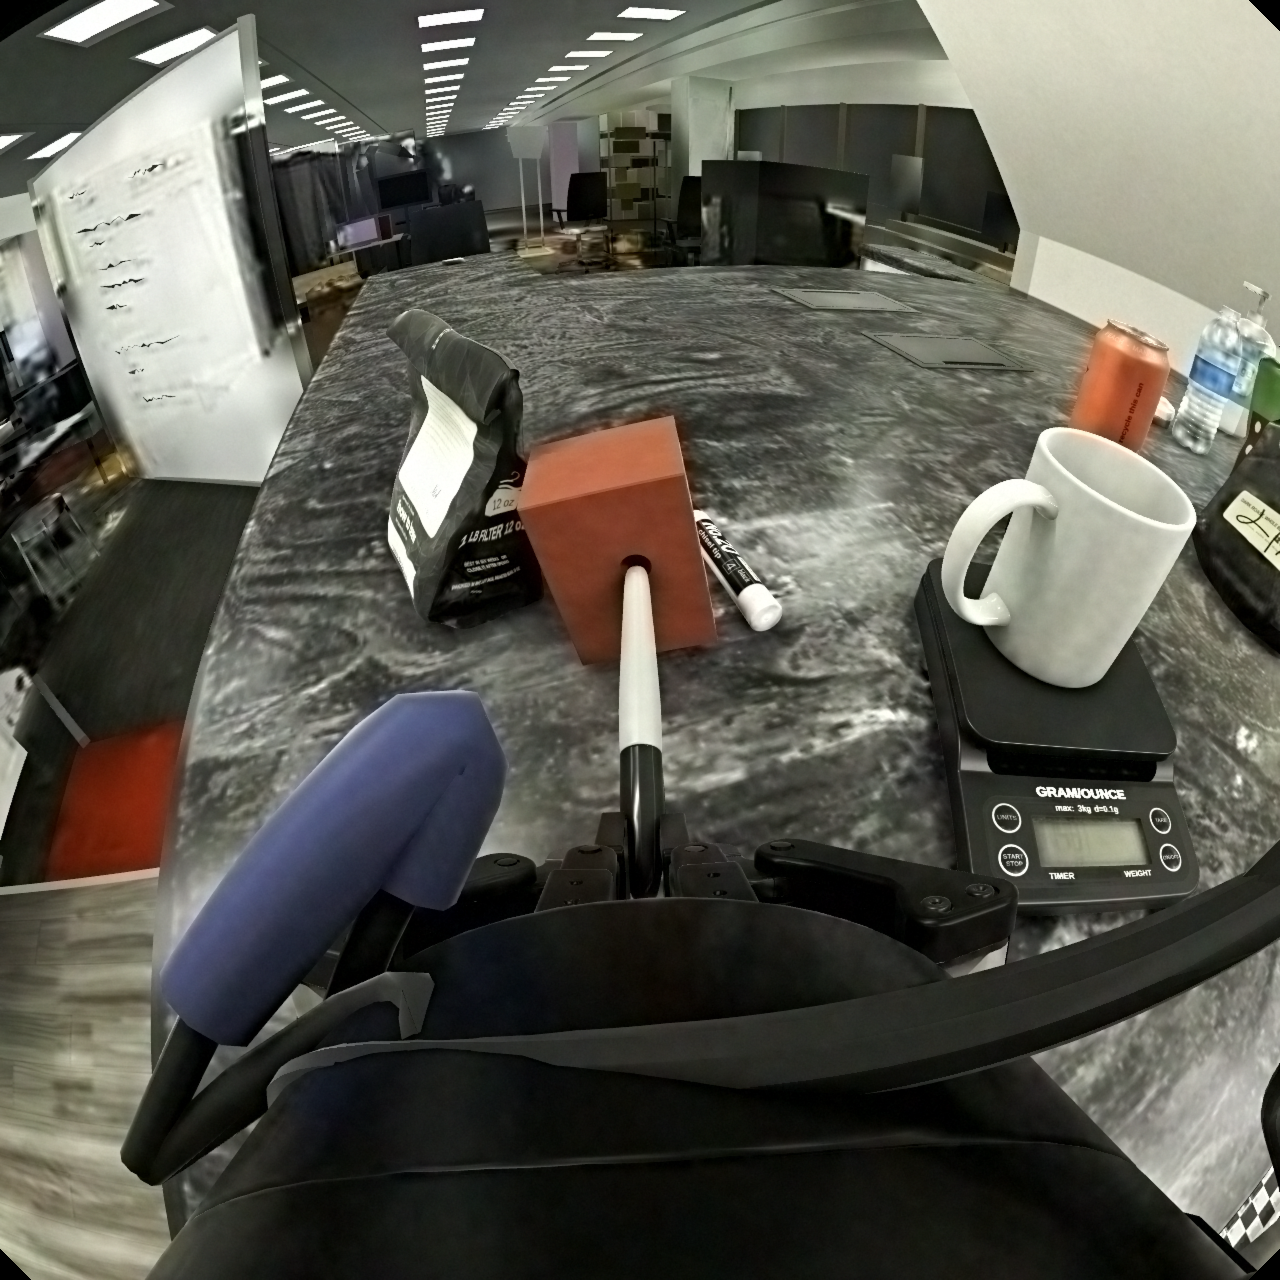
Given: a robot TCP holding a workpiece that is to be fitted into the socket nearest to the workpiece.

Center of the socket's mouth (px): (635, 567)
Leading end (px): (636, 570)
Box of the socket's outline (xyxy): [619, 554, 651, 579]
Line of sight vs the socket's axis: 38 deg
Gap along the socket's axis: 1.7 mm
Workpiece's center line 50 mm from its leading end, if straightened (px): (640, 658)
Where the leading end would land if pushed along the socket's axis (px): (636, 567)
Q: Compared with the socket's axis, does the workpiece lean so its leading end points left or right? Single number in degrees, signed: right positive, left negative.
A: +1
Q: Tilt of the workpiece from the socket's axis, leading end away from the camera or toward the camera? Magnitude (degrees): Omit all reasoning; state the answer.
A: Toward, 4 deg
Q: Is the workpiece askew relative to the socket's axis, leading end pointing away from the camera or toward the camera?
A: Toward
